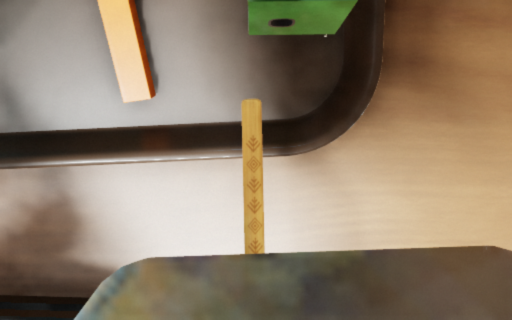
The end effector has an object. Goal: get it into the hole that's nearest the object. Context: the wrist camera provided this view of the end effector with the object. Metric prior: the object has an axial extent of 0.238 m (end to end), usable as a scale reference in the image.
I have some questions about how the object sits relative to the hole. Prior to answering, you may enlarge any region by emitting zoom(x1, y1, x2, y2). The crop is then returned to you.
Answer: zoom(140, 0, 380, 240)
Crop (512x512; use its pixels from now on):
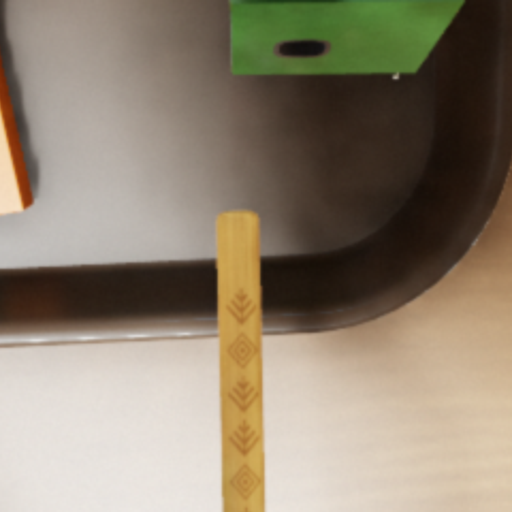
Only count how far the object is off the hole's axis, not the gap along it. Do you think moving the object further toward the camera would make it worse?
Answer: Yes
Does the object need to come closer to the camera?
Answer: No.
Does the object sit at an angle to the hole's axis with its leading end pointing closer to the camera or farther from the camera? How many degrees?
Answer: farther, 0.8°
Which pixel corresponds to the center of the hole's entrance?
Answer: (302, 49)
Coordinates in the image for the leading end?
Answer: (237, 212)
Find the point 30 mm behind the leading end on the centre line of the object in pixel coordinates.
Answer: (241, 397)
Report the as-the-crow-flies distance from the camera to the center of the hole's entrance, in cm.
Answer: 15.2 cm
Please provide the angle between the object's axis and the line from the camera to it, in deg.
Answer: 81.6°
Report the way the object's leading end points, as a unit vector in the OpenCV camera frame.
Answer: [-0.02, -1.00, 0.00]
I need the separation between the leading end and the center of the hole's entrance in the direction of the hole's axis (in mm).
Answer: 27.4 mm
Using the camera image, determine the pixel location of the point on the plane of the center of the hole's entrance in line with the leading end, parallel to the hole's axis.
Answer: (235, 42)
